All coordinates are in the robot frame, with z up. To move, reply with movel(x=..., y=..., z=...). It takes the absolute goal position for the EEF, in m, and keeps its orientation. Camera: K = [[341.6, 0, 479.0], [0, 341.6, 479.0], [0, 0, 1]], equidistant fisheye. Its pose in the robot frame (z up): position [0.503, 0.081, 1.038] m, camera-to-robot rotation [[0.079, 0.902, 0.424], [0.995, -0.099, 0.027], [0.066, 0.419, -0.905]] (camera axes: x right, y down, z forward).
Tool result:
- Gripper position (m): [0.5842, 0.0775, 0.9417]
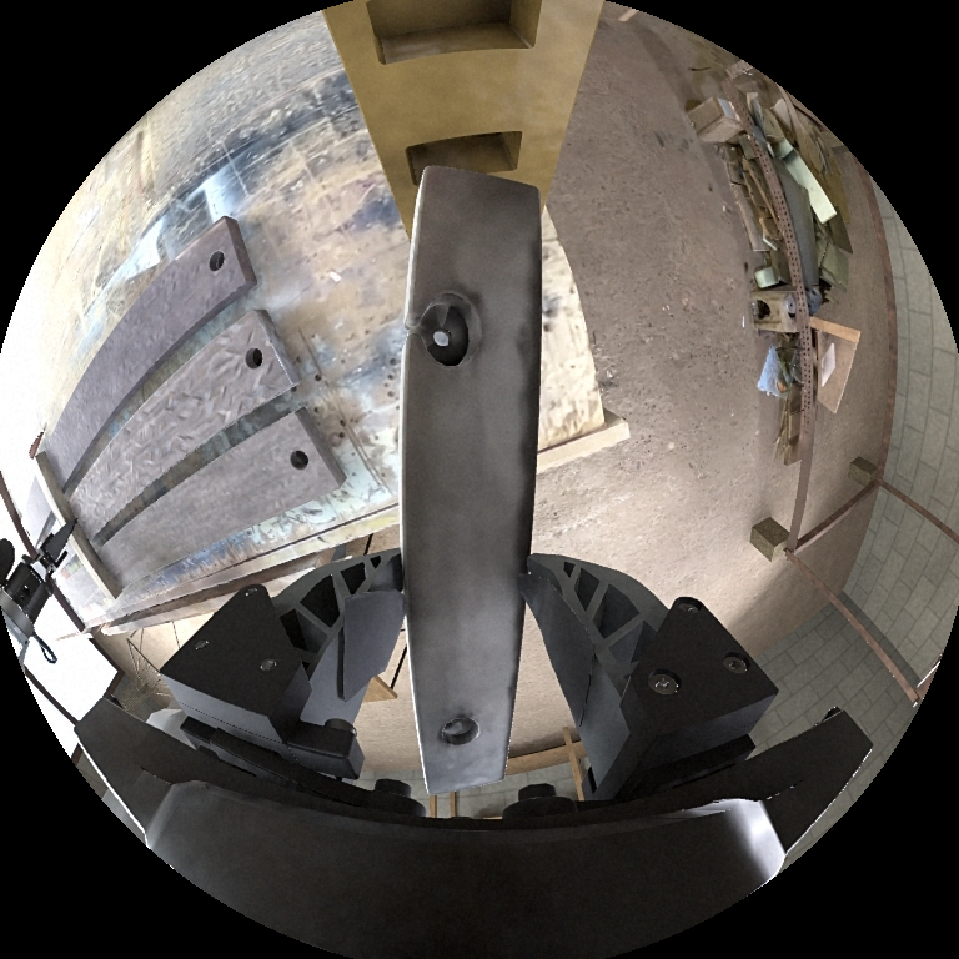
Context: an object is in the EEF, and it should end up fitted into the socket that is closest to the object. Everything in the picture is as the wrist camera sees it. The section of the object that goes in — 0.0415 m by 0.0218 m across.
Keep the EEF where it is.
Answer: movel(x=0.5842, y=0.0775, z=0.9417)
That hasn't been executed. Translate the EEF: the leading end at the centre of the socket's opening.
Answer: movel(x=0.5664, y=0.0751, z=0.9352)
